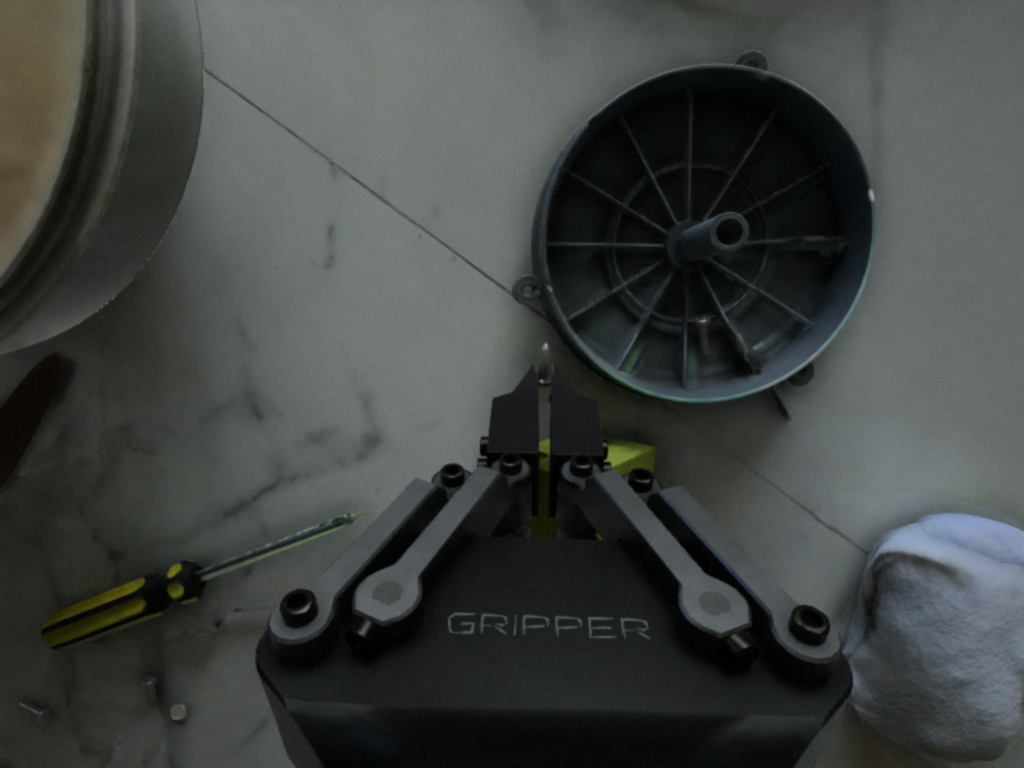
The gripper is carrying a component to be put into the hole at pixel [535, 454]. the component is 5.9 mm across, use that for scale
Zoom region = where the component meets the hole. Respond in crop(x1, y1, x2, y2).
crop(450, 310, 610, 470)
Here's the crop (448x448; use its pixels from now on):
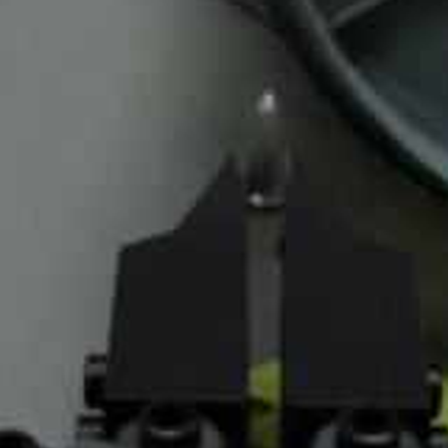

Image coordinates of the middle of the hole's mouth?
(239, 405)

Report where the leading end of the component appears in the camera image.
(255, 216)

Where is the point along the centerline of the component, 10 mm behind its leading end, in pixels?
(265, 133)

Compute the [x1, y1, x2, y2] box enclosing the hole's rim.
[203, 394, 275, 415]

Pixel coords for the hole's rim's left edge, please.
(203, 402)

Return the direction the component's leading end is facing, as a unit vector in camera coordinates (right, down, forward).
[-0.10, 0.99, 0.14]

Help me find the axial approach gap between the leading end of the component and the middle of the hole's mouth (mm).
21.0

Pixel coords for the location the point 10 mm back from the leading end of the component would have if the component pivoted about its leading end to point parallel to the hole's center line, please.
(262, 133)

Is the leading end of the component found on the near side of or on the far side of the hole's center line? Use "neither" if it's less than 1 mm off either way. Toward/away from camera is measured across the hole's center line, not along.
far side

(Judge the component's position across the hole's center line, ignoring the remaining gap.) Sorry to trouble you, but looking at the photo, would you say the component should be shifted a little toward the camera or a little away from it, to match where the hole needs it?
toward

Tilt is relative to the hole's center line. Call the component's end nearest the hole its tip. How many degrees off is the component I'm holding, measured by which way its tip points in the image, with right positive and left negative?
-2°

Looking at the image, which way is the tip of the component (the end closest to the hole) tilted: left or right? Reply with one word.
left

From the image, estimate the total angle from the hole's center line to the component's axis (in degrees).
3
